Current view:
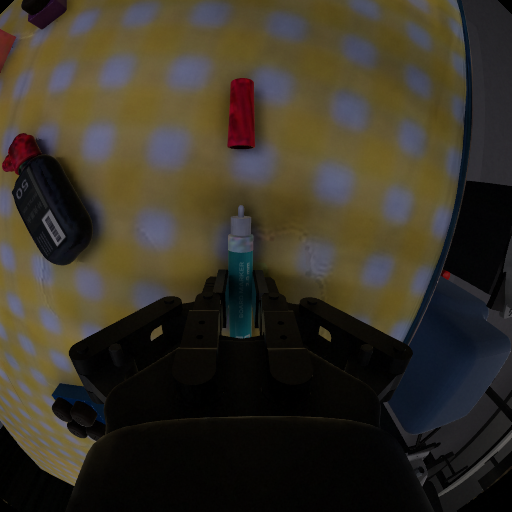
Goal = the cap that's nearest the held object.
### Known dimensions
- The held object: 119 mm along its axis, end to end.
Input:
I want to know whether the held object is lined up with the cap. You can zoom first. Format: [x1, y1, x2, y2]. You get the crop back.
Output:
[150, 120, 330, 300]
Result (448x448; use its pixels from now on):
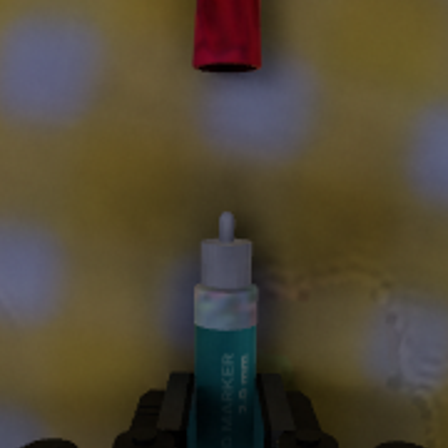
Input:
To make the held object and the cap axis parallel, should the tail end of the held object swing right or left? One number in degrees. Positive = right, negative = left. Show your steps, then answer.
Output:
Leading end at [226, 211]
50 mm back along its center line: [225, 405]
If it were straight, that would be at [229, 405]
The difference has a component of 3.8 px left
At about 3.83 px/mm, that's 3.8 / 3.83 = 1.0 mm
Its tail end leans asin(1.0 / 50) = 1° that way, so its leading end points right
Answer: 1
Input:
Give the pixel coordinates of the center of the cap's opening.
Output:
[227, 67]
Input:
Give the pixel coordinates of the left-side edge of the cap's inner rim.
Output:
[197, 68]
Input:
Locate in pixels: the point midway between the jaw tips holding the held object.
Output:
[224, 417]
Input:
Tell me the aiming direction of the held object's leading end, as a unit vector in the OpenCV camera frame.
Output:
[0.02, -0.95, -0.30]
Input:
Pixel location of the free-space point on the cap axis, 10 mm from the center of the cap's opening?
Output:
[226, 108]
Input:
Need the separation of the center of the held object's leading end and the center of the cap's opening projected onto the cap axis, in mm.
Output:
34.8
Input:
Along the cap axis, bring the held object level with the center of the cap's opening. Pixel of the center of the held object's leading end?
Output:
[226, 67]
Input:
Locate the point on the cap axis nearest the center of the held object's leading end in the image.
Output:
[227, 211]
